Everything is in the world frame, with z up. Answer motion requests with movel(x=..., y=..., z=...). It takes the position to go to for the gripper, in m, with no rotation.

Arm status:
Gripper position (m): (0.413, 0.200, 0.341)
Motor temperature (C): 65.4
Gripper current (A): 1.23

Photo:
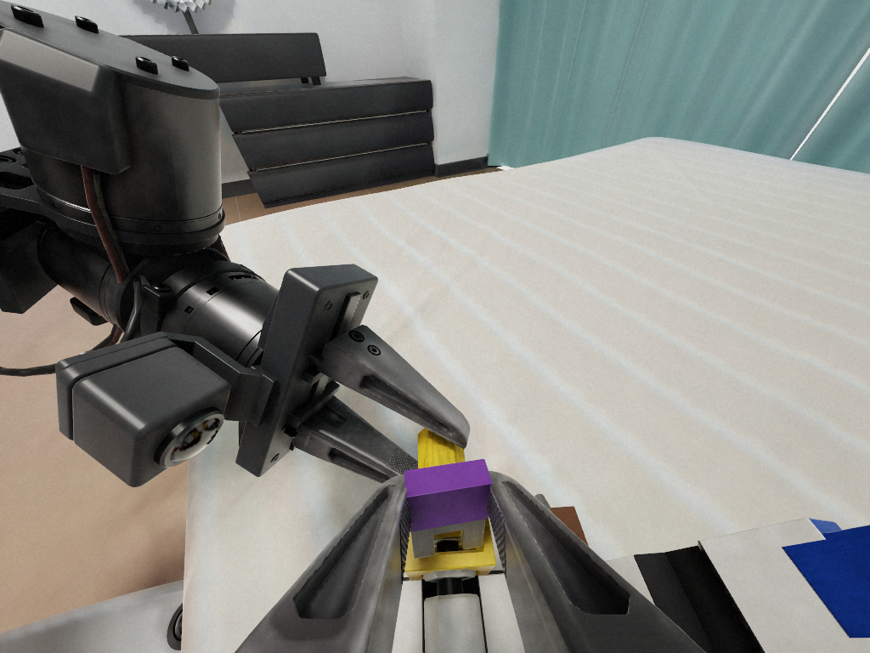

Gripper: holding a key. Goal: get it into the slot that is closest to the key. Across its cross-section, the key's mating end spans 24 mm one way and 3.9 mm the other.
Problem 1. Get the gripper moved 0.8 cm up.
movel(x=0.413, y=0.200, z=0.349)
